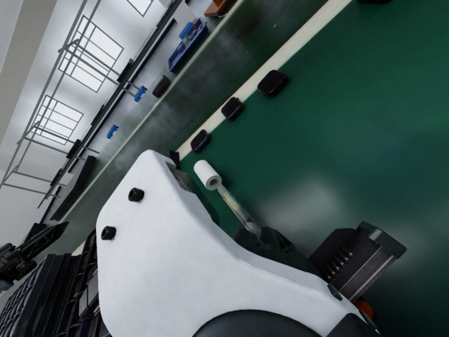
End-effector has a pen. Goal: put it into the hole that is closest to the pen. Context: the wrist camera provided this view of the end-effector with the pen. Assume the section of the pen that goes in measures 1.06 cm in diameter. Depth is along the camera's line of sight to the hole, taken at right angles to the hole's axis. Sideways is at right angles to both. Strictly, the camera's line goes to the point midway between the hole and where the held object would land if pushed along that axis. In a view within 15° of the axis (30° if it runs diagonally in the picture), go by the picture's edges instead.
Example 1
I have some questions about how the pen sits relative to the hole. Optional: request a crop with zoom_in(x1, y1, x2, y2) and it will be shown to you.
zoom_in(160, 130, 260, 230)
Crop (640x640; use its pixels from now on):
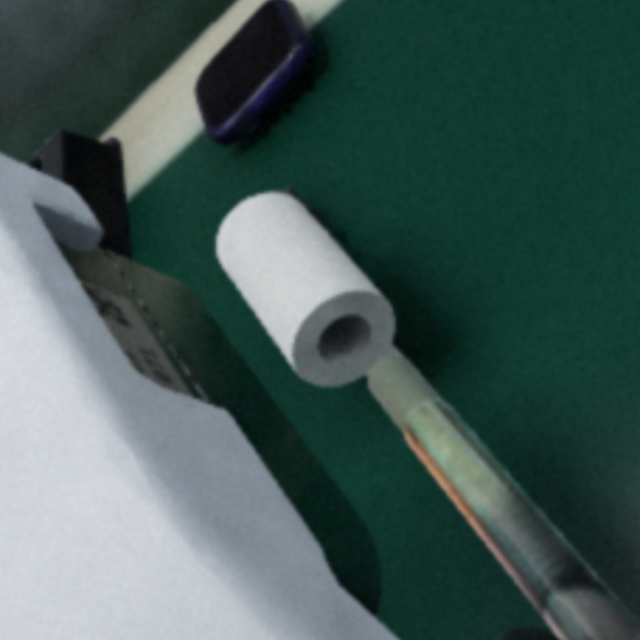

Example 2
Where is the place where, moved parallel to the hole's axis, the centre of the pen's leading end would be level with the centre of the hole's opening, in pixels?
(345, 321)

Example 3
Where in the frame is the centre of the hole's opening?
(344, 339)

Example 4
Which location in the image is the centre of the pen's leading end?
(386, 372)

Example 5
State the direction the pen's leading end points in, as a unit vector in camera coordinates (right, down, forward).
[-0.47, -0.47, 0.75]

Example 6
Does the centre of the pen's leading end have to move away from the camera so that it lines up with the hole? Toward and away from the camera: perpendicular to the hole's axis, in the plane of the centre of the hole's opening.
yes

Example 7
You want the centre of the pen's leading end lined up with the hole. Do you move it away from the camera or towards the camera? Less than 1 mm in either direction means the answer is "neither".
away

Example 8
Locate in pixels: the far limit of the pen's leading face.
(397, 385)

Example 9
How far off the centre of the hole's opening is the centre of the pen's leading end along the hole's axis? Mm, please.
19.7 mm
